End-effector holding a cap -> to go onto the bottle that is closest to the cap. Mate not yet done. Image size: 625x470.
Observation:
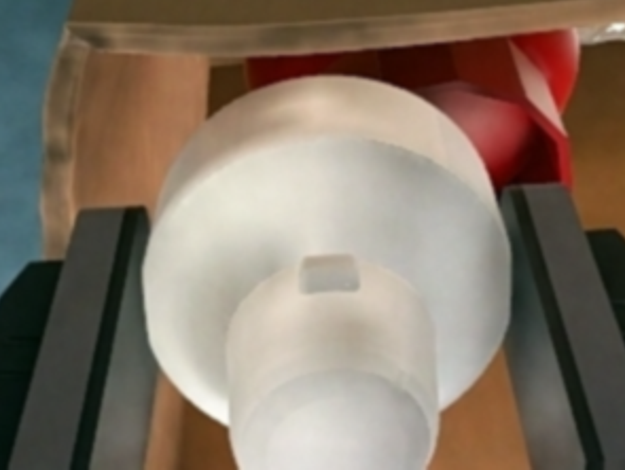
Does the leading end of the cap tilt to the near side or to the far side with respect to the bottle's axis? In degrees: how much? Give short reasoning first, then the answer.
If it were straight, the cap would be seen about 45° from end-on
It's seen about 34° from end-on
Its tail end leans 45 - 34 = 11° to the near side, so its leading end points to the far side
Final answer: 11° to the far side
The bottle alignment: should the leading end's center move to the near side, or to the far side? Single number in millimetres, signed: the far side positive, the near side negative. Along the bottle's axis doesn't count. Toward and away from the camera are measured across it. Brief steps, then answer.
Leading end at [327, 225], bottle at [440, 190]
Gap along the axis ≈ 6.2 mm
Pushed straight on, it lands at [324, 190]
Its miss has a component of 17.3 px to the near side
Scale that way ≈ 5.71 px/mm
Offset = 17.3 / 5.71 = 3.0 mm
Final answer: 3.0
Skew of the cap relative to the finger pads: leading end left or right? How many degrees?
0°
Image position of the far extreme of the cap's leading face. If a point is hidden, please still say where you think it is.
[349, 361]
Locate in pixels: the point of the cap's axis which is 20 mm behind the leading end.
[331, 333]
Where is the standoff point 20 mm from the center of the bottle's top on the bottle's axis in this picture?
[465, 313]
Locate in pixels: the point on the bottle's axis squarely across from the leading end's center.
[447, 225]
